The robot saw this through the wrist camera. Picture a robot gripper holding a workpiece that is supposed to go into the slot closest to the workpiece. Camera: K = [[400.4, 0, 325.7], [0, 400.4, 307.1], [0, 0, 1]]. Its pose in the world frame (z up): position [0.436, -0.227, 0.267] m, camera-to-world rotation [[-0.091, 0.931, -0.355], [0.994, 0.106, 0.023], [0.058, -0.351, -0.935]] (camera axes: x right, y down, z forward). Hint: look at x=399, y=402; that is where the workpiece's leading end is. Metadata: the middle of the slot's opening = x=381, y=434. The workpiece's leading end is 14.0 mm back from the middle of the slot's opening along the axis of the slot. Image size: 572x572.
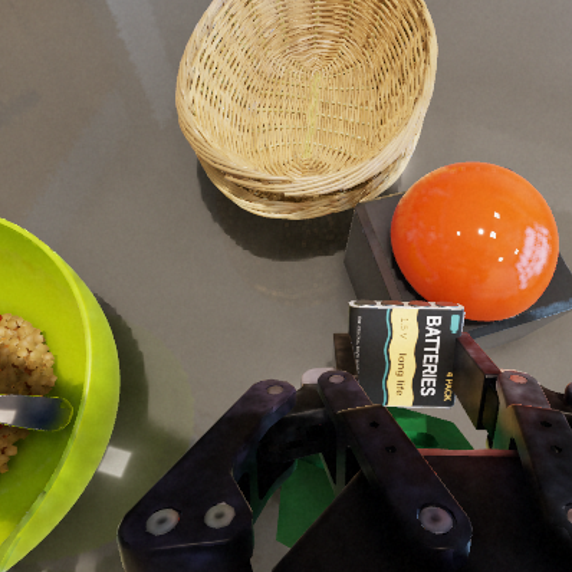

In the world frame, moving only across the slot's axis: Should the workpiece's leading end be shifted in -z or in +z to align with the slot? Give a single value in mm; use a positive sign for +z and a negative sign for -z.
+1.9
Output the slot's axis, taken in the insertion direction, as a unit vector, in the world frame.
[0.88, 0.00, -0.47]
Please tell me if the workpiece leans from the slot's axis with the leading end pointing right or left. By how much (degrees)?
right, 4°
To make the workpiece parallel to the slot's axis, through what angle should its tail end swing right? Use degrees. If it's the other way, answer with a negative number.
+4
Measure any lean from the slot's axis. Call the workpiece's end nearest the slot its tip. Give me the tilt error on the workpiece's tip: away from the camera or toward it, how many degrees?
Away from the camera, 7°
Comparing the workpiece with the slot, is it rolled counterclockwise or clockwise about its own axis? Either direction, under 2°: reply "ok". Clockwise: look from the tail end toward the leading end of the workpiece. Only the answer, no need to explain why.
ok
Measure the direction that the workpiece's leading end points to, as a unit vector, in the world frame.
[0.83, 0.09, -0.56]
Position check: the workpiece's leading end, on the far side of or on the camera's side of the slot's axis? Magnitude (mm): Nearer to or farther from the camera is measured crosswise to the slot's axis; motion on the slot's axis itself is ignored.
far side, 3.4 mm
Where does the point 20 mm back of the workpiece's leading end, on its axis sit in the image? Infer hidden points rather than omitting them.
x=402, y=357
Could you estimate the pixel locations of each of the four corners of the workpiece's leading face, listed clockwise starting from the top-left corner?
x=345, y=395, x=448, y=397, x=456, y=410, x=346, y=407
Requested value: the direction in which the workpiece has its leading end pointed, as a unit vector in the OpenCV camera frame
[-0.02, 0.97, 0.23]
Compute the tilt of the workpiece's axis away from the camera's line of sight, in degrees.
64°
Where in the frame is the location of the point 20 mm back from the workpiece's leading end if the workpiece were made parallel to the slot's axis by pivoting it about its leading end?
x=405, y=356
